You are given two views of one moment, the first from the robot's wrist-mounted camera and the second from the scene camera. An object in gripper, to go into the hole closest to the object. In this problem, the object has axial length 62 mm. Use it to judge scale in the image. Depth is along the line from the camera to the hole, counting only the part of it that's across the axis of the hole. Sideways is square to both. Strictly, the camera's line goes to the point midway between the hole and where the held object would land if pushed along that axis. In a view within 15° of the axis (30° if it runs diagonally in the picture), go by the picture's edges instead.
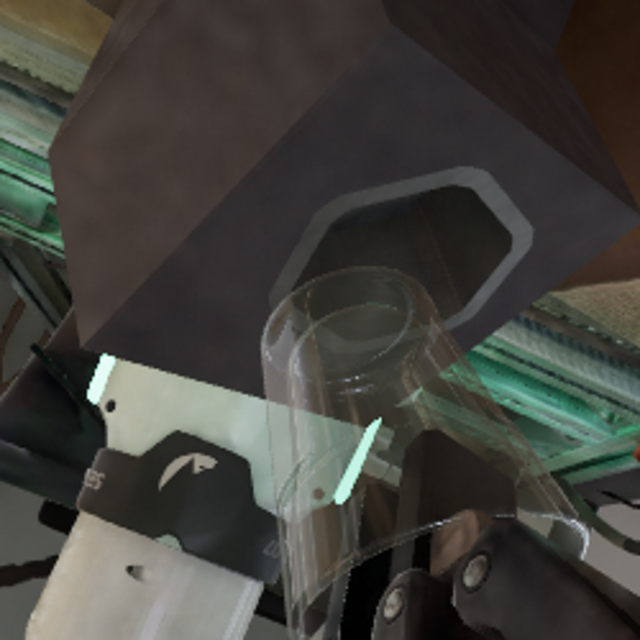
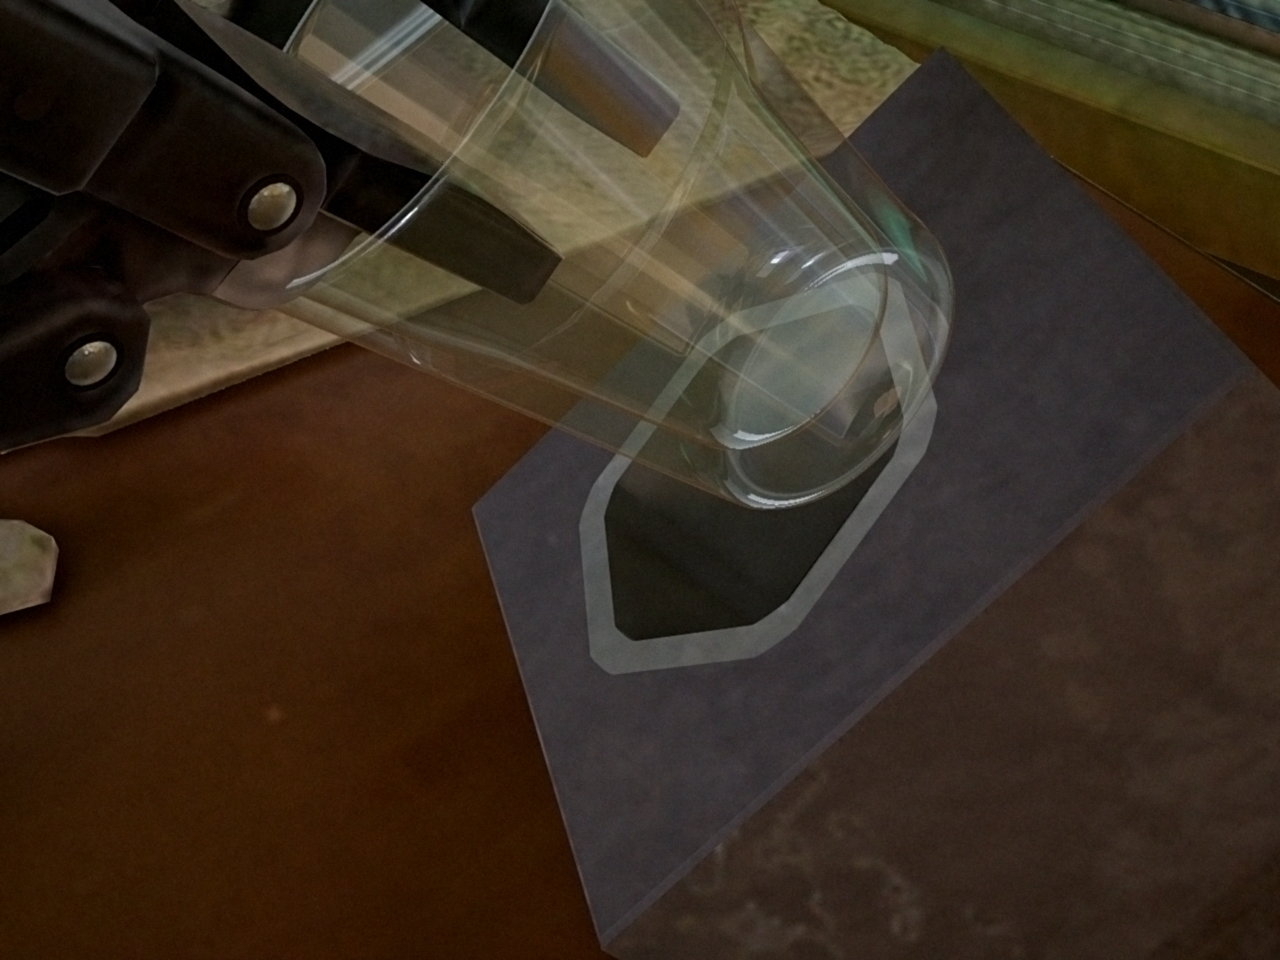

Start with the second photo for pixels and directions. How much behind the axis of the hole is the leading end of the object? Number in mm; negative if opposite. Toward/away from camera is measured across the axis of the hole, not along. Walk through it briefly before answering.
The second photo: leading end at (832, 369), hole at (743, 470)
The first photo: leading end at (345, 325), hole at (403, 270)
Let g be the gap along the axis, d the offset away from the second photo's camera, and s the offset downward in the second photo
s ≈ -14.9 mm
In the second photo it looks -0.7 mm out along the axis: 0.83 g + 0.55 d + 0.02 s = -0.7
In the first photo it looks -15.1 mm across the axis (right is positive): 0.66 d + 0.75 s = -15.1
Solving: g = 3.5 mm, d = -5.9 mm
So: -5.9
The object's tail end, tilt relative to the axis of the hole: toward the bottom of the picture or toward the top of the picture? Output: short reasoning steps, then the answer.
Leading end at (832, 369)
50 mm back along its center line: (491, 118)
If it were straight, that would be at (506, 87)
The difference has a component of 34.2 px toward the bottom of the picture
At about 10.44 px/mm, that's 34.2 / 10.44 = 3.3 mm
Its tail end leans asin(3.3 / 50) = 4° that way, so its leading end points toward the top of the picture
So: down
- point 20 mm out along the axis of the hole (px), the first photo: (433, 350)
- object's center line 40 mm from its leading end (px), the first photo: (403, 488)
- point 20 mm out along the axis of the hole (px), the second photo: (623, 374)
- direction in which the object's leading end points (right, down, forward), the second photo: [0.71, 0.45, 0.55]
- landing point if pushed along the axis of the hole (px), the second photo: (852, 387)
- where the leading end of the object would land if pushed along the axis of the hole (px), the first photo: (340, 312)
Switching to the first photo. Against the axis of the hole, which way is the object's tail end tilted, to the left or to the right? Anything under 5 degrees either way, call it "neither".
neither
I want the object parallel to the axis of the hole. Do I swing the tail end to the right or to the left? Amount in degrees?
left, 1 degree
